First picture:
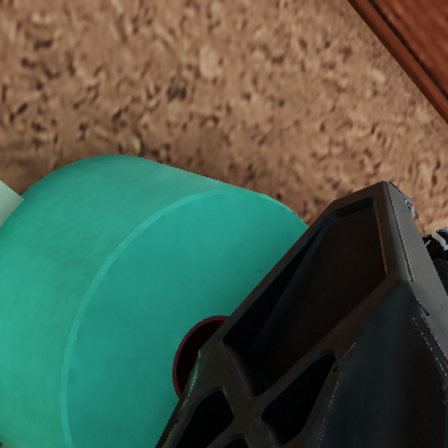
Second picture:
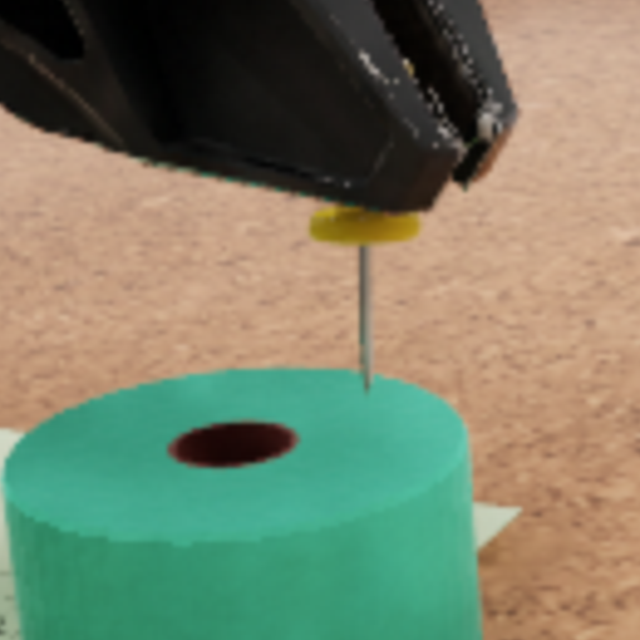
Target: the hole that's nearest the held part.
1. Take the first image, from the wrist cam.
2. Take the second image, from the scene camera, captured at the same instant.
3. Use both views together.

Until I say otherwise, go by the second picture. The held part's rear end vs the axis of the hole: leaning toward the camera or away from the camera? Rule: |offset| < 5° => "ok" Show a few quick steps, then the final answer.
If it were straight, the held part would be seen about 70° from end-on
It's seen about 80° from end-on
Its rear end leans 80 - 70 = 10° away from the camera, so its leading end points toward the camera
Answer: Away
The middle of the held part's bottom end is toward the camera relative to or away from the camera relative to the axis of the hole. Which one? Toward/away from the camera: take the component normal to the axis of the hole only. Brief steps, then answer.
The second picture: leading end at (367, 395), hole at (233, 444)
The first picture: leading end at (256, 269), hole at (212, 363)
Let g be the gap along the axis, d the offset away from the second picture's camera, and s the offset to the right in the second picture
s ≈ 9.9 mm
In the second picture it looks 2.5 mm out along the axis: 0.94 g + 0.35 d - 0.01 s = 2.5
In the first picture it looks 0.3 mm out along the axis: 0.67 g - 0.67 d - 0.32 s = 0.3
Solving: g = 3.4 mm, d = -1.8 mm
Answer: Toward
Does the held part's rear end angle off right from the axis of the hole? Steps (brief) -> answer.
Leading end at (367, 395)
10 mm back along its center line: (365, 255)
If it were straight, that would be at (357, 261)
The difference has a component of 9.1 px right
At about 14.27 px/mm, that's 9.1 / 14.27 = 0.6 mm
Its rear end leans asin(0.6 / 10) = 3° that way, so its leading end points left
Answer: Yes
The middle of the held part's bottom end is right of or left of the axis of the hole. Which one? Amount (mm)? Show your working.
Leading end at (367, 395), hole at (233, 444)
Gap along the axis ≈ 3.4 mm
Pushed straight in, it lands at (371, 440)
Its miss has a component of 137.8 px right
Scale that way ≈ 13.93 px/mm
Offset = 137.8 / 13.93 = 9.9 mm
Answer: Right, 9.9 mm
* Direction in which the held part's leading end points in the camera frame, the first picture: [-0.48, -0.15, 0.86]
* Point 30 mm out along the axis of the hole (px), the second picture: (193, 35)
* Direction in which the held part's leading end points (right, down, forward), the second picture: [0.03, 0.98, 0.18]
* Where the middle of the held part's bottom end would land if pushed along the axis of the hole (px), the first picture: (233, 261)
